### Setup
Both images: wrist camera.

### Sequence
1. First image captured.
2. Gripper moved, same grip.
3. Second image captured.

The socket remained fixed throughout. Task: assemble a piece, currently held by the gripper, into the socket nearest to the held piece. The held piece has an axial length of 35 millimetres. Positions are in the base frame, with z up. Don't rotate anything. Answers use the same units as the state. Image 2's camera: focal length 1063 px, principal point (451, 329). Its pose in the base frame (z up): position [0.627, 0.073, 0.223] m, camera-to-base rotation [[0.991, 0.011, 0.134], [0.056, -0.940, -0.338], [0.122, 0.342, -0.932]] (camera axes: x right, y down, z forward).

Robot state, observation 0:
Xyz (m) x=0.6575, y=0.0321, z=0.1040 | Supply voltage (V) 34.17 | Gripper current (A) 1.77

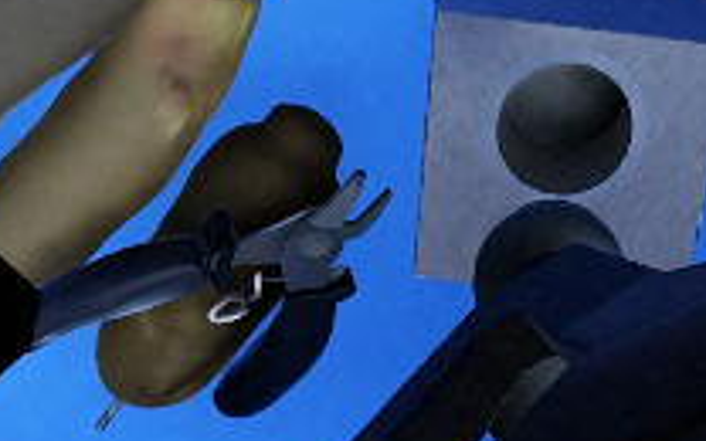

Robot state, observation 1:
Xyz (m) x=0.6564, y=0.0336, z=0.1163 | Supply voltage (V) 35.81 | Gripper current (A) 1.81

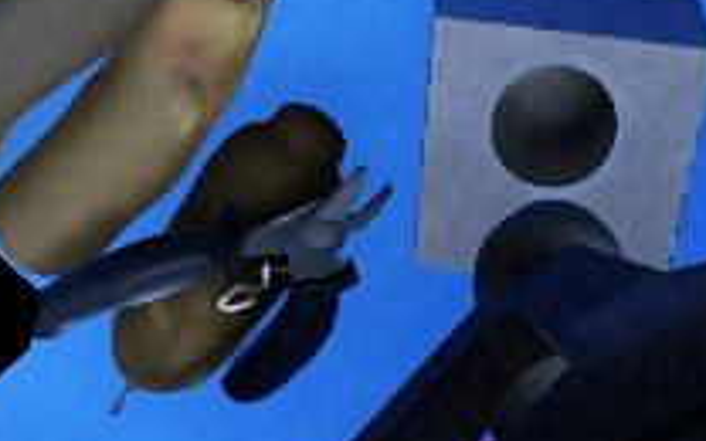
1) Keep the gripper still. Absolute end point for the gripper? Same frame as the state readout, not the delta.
x=0.6564, y=0.0336, z=0.1163
